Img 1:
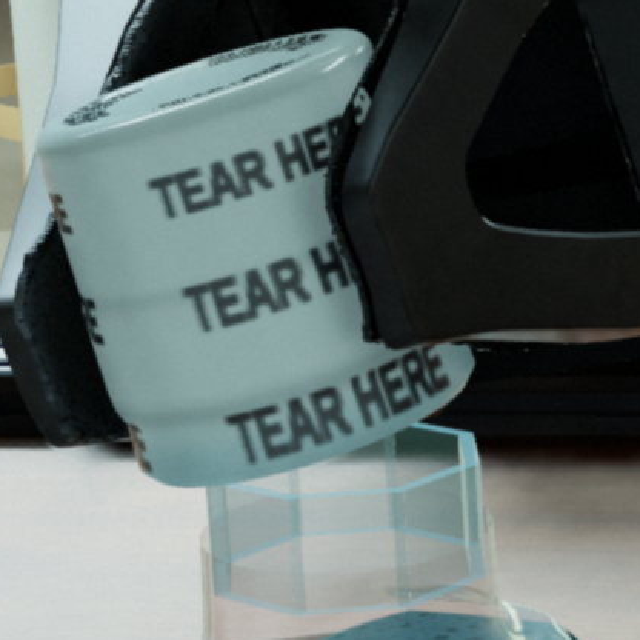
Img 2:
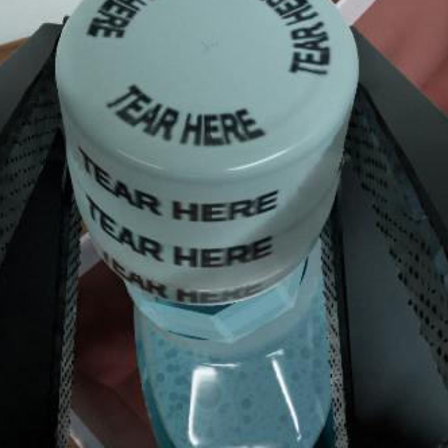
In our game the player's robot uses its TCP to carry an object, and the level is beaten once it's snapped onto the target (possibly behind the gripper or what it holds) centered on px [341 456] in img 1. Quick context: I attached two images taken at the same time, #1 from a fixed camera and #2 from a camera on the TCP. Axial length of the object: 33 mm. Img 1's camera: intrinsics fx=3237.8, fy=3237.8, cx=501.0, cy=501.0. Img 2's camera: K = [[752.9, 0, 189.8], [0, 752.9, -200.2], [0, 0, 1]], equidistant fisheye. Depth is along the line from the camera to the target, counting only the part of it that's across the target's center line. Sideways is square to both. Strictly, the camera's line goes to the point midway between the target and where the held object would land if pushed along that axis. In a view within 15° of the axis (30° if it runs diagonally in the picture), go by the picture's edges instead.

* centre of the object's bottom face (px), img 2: (204, 200)

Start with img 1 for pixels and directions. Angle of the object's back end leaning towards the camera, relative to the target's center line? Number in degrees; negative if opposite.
-2
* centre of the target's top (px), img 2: (203, 235)
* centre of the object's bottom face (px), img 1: (310, 424)
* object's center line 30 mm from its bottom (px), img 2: (207, 60)
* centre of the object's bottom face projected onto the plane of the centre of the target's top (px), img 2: (210, 211)
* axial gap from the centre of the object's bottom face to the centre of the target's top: 4.0 mm
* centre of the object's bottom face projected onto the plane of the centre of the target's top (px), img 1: (313, 466)
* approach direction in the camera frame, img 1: [0.05, 0.95, 0.29]
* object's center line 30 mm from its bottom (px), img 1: (207, 107)
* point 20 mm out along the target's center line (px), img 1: (327, 242)

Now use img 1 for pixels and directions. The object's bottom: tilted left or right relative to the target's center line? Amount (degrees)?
right, 14°

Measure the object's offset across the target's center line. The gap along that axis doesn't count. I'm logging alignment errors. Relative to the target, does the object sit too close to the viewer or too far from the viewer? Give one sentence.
It sits too close to the viewer.

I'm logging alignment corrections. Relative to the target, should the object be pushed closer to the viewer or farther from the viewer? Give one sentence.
It should be pushed farther from the viewer.
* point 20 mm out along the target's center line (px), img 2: (164, 173)
